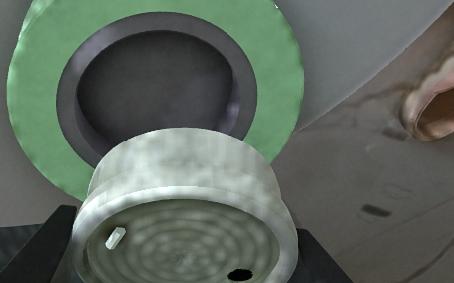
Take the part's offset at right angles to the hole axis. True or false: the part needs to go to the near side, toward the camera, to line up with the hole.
True
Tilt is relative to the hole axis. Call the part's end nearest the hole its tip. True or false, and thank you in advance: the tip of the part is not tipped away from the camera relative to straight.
True
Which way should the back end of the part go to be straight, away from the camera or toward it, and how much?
Toward the camera, 7 degrees.
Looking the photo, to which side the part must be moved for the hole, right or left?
Left
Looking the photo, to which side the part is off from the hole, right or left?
Right
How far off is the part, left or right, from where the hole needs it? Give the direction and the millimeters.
3.1 mm right
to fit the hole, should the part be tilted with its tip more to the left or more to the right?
left
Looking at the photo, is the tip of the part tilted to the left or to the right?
To the right.
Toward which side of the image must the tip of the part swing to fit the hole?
Left
